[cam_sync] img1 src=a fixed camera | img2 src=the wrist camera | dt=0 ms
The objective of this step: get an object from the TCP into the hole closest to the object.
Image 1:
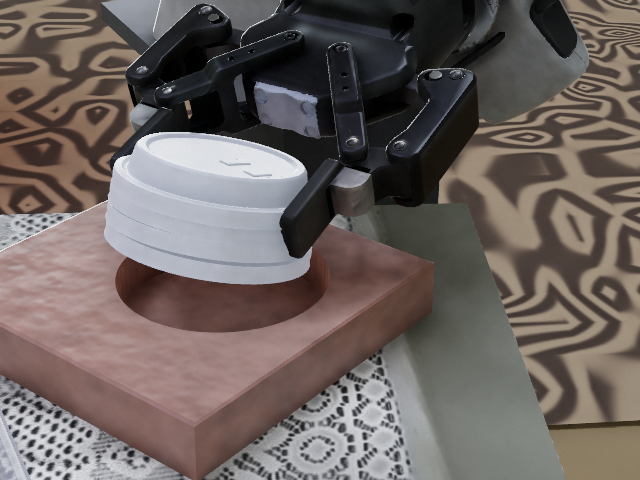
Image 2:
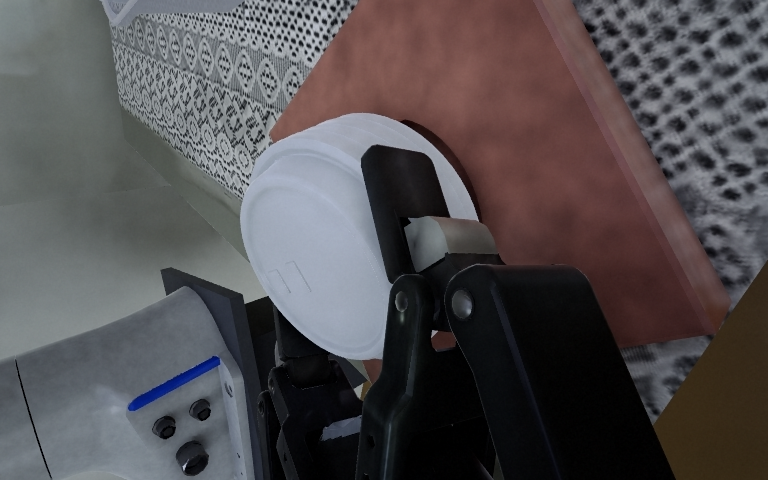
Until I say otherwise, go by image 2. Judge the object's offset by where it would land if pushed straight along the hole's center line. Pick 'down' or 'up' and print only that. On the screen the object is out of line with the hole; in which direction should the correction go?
down
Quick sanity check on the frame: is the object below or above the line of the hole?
Above
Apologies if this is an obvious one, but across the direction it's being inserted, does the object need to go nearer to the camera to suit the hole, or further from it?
further
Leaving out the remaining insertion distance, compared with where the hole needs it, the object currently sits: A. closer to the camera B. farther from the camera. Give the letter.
A
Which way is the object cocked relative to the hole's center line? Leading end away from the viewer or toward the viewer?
Away
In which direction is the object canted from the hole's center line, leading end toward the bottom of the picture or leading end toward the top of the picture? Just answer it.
Up
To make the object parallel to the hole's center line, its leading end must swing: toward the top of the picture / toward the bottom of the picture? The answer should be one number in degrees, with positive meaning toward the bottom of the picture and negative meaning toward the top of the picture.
16
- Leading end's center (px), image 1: (207, 248)
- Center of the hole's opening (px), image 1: (223, 275)
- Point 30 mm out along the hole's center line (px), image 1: (221, 208)
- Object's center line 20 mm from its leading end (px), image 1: (215, 200)
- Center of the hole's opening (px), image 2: (392, 227)
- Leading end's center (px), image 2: (381, 223)
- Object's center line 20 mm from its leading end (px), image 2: (347, 248)
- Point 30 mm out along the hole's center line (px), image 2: (333, 244)
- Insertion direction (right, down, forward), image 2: [0.72, -0.22, 0.66]
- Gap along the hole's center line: 10.5 mm
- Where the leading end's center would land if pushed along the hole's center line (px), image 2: (401, 217)
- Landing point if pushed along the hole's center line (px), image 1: (208, 271)
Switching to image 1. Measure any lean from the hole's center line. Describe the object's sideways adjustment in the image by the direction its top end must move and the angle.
Left, 11°
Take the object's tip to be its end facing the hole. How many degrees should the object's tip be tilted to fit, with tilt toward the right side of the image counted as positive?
11°
